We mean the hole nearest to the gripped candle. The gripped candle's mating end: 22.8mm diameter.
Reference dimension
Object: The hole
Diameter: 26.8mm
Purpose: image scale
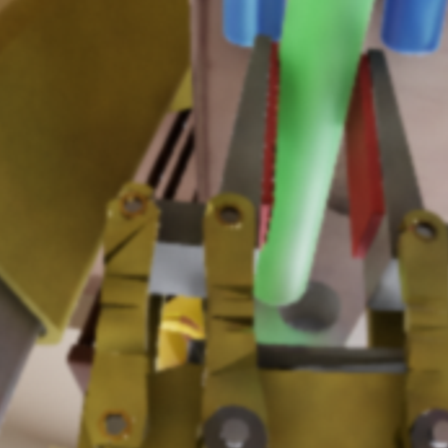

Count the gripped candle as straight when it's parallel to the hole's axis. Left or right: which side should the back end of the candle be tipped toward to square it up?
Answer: Left
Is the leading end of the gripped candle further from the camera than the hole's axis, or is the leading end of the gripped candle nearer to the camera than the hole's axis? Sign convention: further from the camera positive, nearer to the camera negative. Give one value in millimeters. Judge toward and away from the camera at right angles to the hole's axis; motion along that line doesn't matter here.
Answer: -1.7
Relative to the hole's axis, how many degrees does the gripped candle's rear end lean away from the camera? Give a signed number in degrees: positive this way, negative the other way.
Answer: 1
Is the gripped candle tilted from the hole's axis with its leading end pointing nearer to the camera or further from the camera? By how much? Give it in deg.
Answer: 1 deg nearer
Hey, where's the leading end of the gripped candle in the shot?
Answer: (276,283)
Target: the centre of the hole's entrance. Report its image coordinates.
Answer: (309,305)
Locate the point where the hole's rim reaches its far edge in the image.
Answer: (310,280)
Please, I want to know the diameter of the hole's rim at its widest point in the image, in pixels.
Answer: 65
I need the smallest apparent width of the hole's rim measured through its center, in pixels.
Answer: 52
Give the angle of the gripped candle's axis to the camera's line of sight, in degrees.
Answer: 39
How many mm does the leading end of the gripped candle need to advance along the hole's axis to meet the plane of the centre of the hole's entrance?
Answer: 16.1 mm
